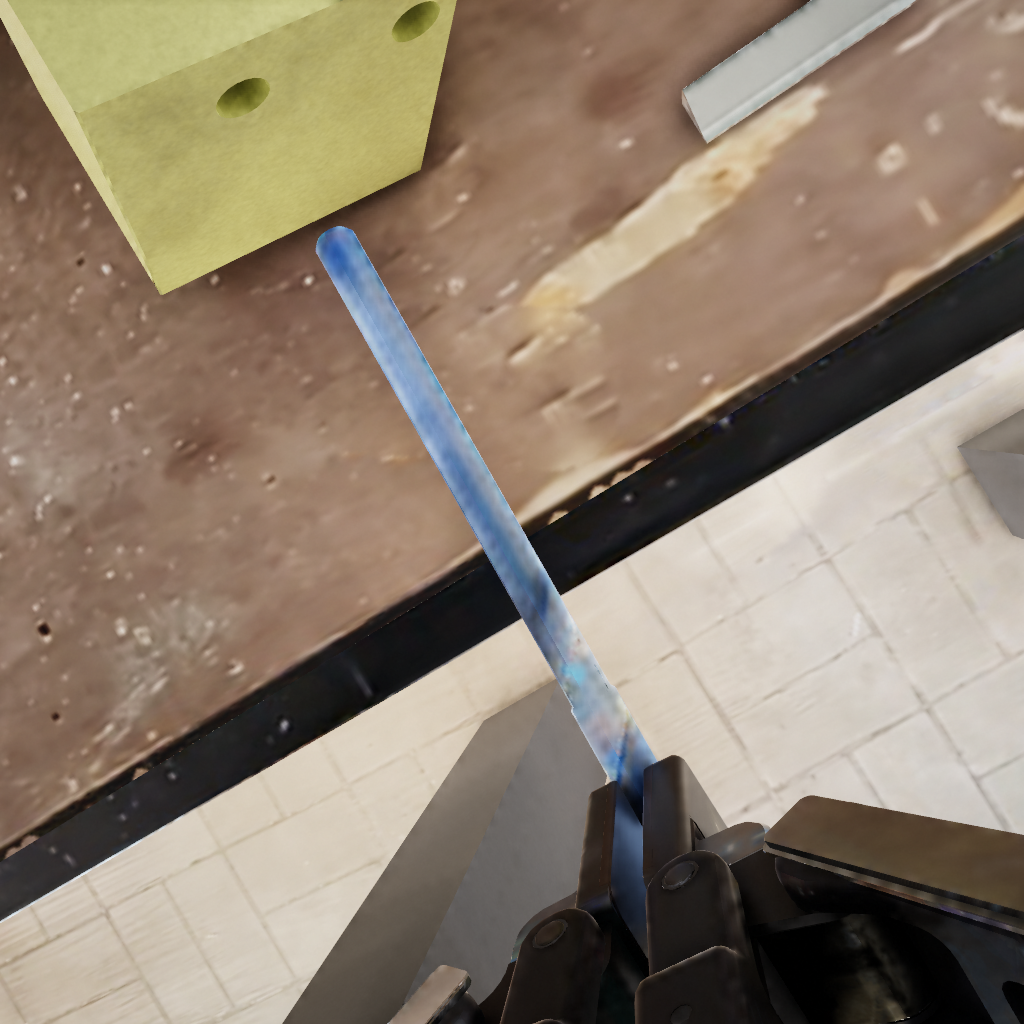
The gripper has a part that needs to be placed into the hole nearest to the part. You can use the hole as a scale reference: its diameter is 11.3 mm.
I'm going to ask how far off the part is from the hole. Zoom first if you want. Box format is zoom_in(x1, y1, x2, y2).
zoom_in(50, 10, 450, 410)
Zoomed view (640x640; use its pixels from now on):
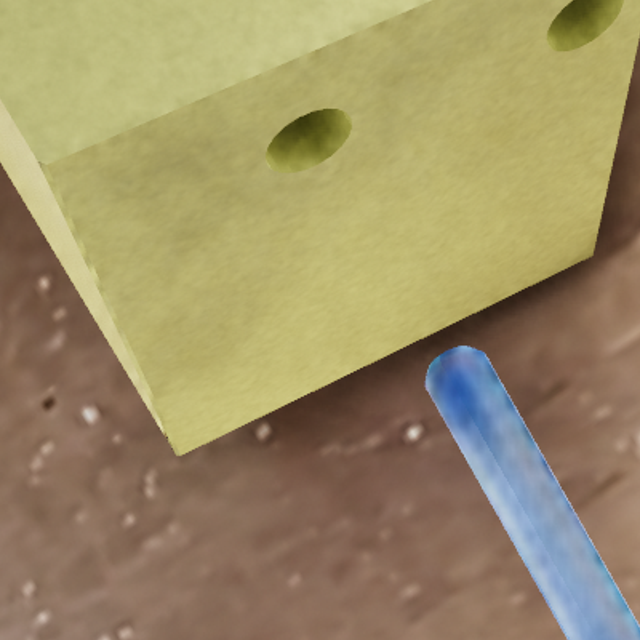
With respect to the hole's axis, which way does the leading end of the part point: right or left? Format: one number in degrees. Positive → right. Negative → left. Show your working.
Leading end at [449, 360]
30 mm back along its center line: [574, 582]
If it were straight, that would be at [582, 581]
The difference has a component of 7.4 px left
At about 8.66 px/mm, that's 7.4 / 8.66 = 0.9 mm
Its back end leans asin(0.9 / 30) = 2° that way, so its leading end points right
Answer: 2
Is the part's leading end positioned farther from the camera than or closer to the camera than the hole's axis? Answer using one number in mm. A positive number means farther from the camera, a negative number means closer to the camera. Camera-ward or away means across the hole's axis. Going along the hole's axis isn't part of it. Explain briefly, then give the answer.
Leading end at [449, 360], hole at [309, 141]
Gap along the axis ≈ 32.2 mm
Pushed straight in, it lands at [307, 124]
Its miss has a component of 15.8 px closer to the camera
Scale that way ≈ 4.54 px/mm
Offset = 15.8 / 4.54 = 3.5 mm
Answer: -3.5
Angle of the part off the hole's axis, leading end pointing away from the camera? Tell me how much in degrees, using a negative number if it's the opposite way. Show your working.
If it were straight, the part would be seen about 70° from end-on
It's seen about 67° from end-on
Its back end leans 70 - 67 = 3° closer to the camera, so its leading end points farther from the camera
Answer: 3
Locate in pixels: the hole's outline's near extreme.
[295, 119]
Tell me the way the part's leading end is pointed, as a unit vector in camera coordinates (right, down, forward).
[-0.49, -0.87, 0.06]
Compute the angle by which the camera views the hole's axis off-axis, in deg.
62°
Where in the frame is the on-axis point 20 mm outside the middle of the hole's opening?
[395, 285]
